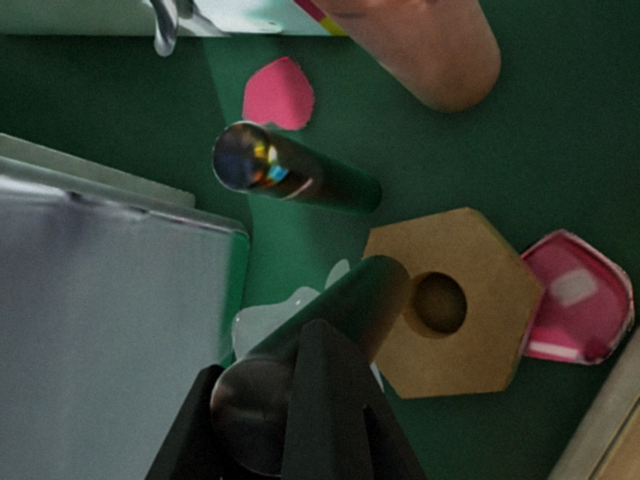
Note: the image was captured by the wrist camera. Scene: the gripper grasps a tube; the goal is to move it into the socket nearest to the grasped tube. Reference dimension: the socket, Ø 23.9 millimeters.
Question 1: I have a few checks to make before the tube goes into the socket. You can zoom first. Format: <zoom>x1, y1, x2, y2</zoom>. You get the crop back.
<zoom>200, 170, 510, 480</zoom>
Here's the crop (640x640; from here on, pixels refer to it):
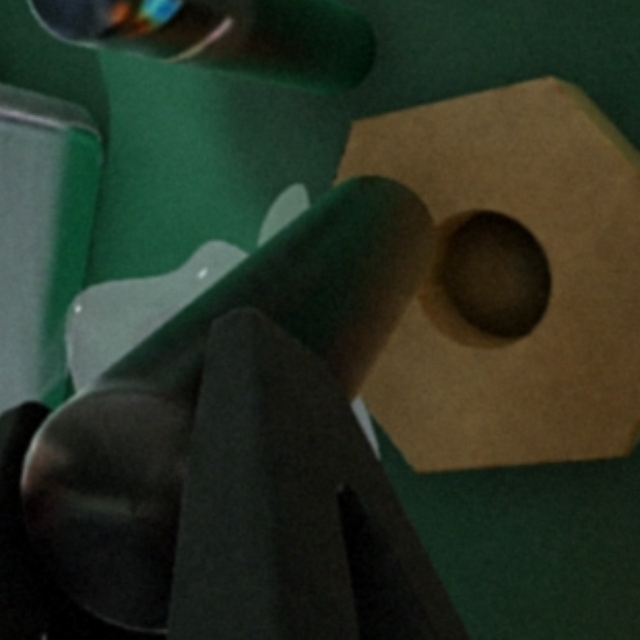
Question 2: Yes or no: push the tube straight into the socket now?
No. Swing the tube's rear end 12° up in the image and 8° away from the camera, pivoting on its leading end. Move the tube 9.9 mm down in the image and 7.5 mm toward the camera. Then guide it straight in.
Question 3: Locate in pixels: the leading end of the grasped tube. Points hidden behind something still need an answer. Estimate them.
[373, 237]
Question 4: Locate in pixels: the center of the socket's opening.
[480, 279]
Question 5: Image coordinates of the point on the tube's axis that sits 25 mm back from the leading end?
[339, 277]
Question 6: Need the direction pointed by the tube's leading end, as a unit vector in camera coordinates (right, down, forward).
[0.29, -0.14, 0.95]
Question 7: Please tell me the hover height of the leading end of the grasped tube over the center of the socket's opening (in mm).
26.8
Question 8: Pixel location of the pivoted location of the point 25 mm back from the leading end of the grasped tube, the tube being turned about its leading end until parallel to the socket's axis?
[307, 244]
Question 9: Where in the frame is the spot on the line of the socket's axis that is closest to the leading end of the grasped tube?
[432, 292]
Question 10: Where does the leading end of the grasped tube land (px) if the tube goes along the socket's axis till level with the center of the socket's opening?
[428, 230]
